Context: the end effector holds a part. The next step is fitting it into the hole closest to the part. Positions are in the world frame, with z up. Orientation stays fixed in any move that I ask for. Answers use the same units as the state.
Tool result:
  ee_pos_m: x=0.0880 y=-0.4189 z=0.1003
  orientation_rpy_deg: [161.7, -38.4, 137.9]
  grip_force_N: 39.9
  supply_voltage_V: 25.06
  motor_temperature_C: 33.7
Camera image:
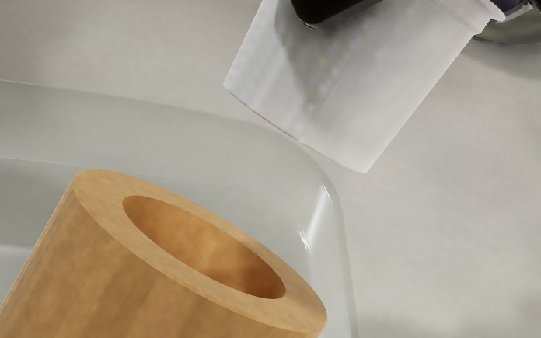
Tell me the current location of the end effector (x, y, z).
x=0.0880 y=-0.4189 z=0.1003
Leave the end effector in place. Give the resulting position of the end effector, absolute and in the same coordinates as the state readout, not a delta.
x=0.0880 y=-0.4189 z=0.1003
